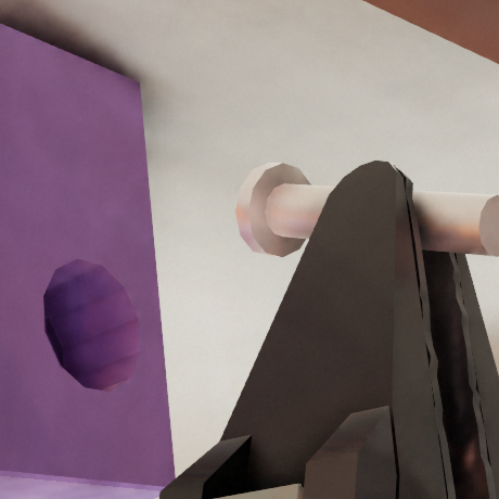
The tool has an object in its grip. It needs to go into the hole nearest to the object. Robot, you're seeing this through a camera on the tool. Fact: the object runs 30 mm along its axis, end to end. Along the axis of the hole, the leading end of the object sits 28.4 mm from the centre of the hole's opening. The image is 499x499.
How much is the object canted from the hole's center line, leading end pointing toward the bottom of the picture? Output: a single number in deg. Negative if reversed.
-19

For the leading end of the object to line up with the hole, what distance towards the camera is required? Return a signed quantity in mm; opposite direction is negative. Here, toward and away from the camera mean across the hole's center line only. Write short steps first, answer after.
Leading end at (269, 209), hole at (93, 324)
Gap along the axis ≈ 28.4 mm
Pushed straight in, it lands at (83, 290)
Its miss has a component of 3.3 px further from the camera
Scale that way ≈ 5.78 px/mm
Offset = 3.3 / 5.78 = 0.6 mm
Answer: 0.6

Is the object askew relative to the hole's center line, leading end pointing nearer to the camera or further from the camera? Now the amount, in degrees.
17 degrees further
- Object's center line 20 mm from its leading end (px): (412, 219)
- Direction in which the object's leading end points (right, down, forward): [-0.70, 0.05, 0.71]
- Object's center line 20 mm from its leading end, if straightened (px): (424, 141)
